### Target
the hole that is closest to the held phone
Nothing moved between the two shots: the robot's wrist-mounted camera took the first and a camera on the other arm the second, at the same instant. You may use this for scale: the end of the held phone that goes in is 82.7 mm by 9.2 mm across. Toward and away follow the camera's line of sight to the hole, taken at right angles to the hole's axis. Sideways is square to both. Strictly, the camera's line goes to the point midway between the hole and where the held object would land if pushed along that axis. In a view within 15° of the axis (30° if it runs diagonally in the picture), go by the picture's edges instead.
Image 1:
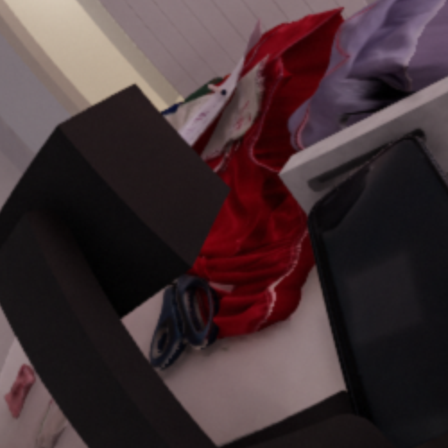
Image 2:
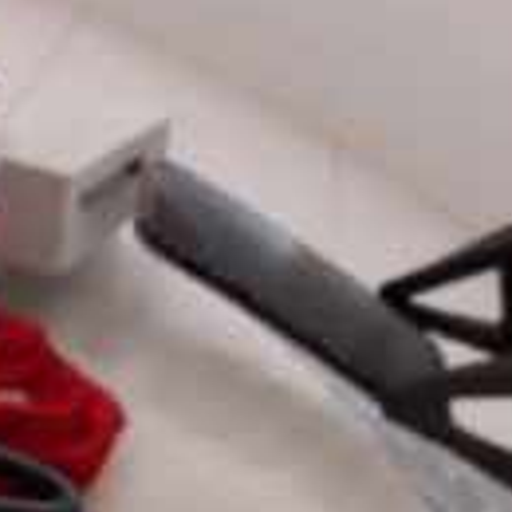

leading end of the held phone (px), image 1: (359, 173)
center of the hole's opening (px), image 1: (364, 163)
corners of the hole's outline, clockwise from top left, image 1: (305, 181), (420, 127), (429, 141), (314, 194)
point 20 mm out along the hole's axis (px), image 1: (358, 179)
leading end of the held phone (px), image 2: (140, 193)
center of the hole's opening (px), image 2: (111, 184)
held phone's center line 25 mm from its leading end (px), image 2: (192, 223)
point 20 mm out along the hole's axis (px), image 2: (156, 198)
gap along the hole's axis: 13.2 mm
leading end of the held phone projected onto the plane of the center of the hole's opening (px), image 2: (111, 183)
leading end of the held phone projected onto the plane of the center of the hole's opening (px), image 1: (363, 162)

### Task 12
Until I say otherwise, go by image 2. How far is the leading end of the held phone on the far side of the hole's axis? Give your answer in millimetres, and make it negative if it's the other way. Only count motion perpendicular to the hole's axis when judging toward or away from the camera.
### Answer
-0.5

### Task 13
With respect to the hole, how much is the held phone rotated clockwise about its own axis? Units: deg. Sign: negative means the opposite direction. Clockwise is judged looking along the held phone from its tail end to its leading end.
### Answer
-6

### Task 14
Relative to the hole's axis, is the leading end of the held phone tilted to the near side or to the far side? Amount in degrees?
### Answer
22° to the near side

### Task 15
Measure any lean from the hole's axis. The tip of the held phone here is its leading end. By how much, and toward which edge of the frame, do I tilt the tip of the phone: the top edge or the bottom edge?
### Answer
13° toward the bottom edge

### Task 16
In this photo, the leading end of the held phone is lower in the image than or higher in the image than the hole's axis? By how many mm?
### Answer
0.2 mm higher

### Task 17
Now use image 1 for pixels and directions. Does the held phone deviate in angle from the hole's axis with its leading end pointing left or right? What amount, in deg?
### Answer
26° left
